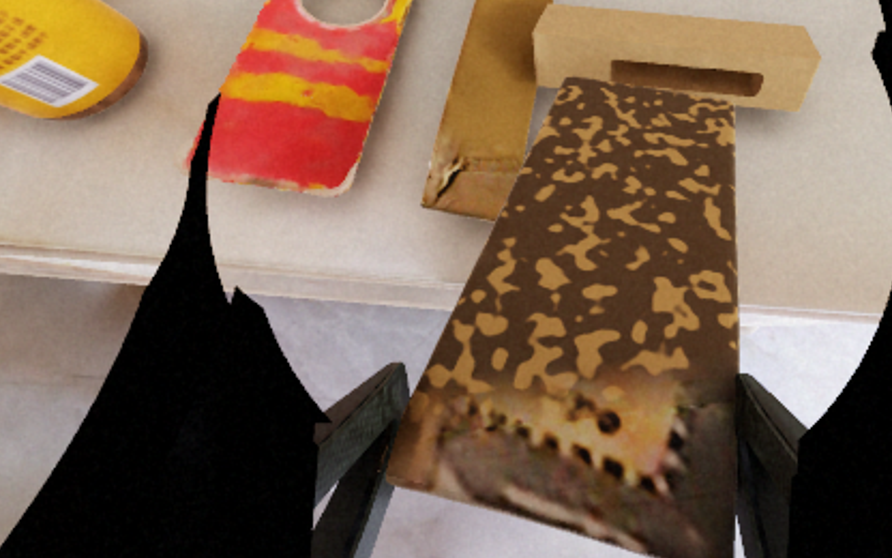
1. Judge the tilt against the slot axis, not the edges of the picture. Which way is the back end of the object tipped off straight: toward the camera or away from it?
The back end is tipped away from the camera.
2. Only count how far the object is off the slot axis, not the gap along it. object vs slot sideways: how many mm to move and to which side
17 mm, right
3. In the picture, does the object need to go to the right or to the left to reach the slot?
It needs to go to the right.
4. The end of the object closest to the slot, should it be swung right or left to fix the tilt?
It should be swung left.
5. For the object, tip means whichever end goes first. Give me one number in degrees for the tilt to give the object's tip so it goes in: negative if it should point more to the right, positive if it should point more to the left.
+6°
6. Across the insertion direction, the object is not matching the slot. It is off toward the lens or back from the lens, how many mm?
Toward the lens, 8 mm.
